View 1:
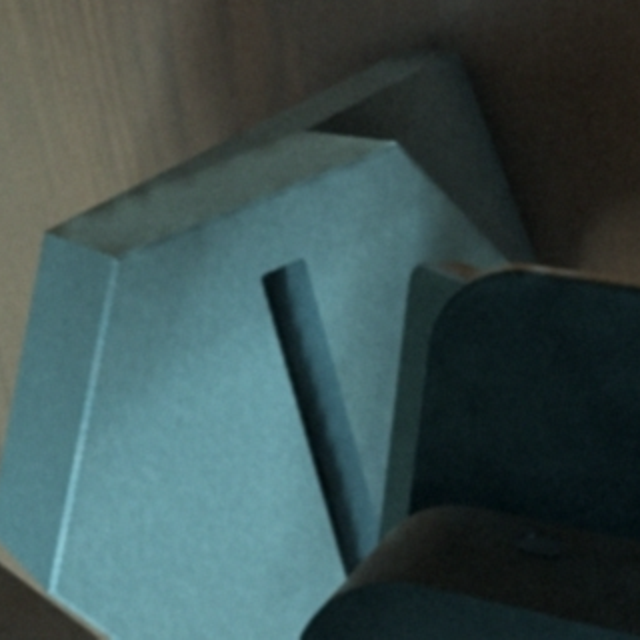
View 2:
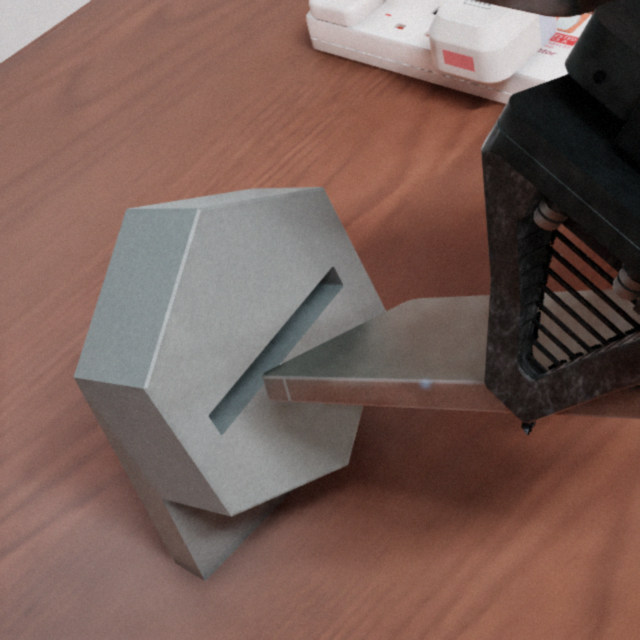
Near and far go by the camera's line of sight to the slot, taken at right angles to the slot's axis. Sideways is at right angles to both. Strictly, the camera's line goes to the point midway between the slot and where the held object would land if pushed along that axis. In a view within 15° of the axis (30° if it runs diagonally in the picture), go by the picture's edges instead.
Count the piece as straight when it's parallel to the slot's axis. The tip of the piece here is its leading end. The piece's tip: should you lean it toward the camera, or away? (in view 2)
toward
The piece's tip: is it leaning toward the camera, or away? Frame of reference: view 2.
away
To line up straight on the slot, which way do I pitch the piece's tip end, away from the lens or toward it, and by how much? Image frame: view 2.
Toward the lens, 5°
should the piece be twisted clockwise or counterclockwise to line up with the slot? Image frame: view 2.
counterclockwise
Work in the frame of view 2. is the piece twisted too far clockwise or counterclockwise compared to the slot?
clockwise
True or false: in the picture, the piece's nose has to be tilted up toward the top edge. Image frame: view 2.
True
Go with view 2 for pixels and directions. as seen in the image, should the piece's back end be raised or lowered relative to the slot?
it should be lowered.
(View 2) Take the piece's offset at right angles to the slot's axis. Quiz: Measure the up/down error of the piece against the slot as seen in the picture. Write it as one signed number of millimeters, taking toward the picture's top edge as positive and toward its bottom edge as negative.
+2.4 mm
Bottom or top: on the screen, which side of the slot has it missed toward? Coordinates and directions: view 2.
top
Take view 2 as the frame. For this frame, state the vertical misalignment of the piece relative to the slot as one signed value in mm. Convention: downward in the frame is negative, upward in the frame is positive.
+2.4 mm
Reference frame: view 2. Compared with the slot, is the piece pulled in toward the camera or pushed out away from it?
Pushed out
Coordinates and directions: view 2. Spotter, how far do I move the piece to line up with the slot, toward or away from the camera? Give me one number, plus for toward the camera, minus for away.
+3.0 mm
